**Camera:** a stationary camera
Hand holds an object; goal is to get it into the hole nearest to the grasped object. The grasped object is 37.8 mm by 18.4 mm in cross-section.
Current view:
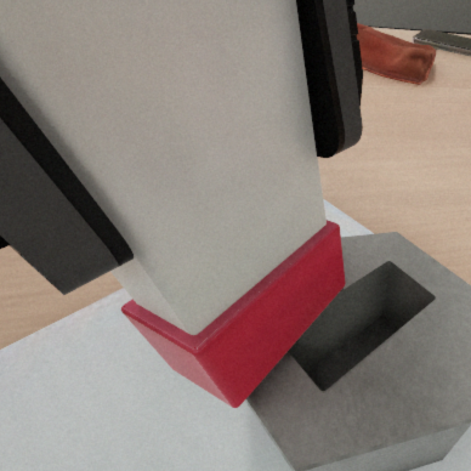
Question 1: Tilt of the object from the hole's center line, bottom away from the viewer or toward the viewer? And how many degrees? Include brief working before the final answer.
Bottom at (270, 321)
50 mm back along its center line: (185, 96)
If it were straight, that would be at (198, 105)
The difference has a component of 9.7 px away from the viewer
At about 3.11 px/mm, that's 9.7 / 3.11 = 3.1 mm
Its tail end leans asin(3.1 / 50) = 4° that way, so its bottom points toward the viewer
=> Toward, 4 degrees

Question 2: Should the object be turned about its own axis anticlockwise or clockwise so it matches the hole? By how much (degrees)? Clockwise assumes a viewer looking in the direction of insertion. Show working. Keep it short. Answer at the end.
Across its bottom, its midline runs from (203, 389) to (319, 273)
Matched to the hole, that would run from (187, 373) to (334, 282)
So it's rolled about 18° anticlockwise
=> Clockwise, 18 degrees

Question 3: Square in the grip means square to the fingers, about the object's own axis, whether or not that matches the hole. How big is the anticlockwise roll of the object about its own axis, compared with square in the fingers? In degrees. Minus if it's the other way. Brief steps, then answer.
Across its bottom, its midline runs from (203, 389) to (319, 273)
Square in the fingers, that would run from (196, 385) to (324, 275)
So it's rolled about 6° anticlockwise
=> 6

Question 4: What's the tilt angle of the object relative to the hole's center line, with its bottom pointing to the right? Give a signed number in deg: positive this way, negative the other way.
2

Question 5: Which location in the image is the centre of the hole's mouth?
(362, 314)

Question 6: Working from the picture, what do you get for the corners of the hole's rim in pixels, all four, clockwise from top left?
(273, 334), (389, 260), (437, 297), (322, 393)

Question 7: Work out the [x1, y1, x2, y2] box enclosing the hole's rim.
[273, 260, 437, 393]

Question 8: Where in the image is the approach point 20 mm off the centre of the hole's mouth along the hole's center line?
(363, 261)

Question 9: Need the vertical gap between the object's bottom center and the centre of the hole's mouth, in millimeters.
1.2 mm

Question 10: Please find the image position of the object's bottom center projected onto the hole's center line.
(362, 311)

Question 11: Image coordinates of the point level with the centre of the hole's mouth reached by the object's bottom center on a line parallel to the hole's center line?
(271, 324)

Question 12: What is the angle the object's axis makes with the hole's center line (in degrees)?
4 degrees
